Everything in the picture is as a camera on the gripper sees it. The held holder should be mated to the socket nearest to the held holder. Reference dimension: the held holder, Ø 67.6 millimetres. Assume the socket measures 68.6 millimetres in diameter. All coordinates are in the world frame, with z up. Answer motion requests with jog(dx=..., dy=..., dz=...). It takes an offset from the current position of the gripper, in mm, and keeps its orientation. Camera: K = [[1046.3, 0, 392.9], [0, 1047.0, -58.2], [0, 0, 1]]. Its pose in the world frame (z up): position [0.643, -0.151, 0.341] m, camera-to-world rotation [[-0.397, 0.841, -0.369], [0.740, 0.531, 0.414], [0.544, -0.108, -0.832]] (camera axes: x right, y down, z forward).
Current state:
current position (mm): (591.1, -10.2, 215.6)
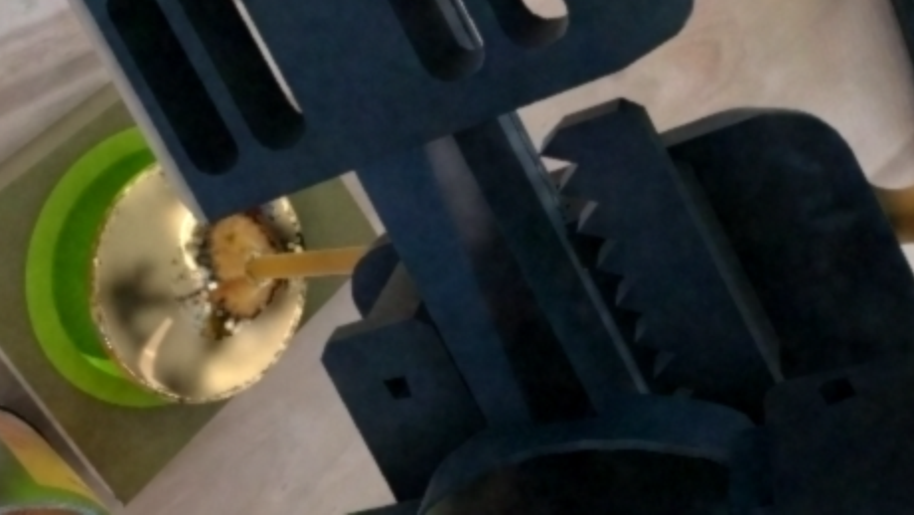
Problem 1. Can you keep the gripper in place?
jog(dx=0.0, dy=0.0, dz=0.0)
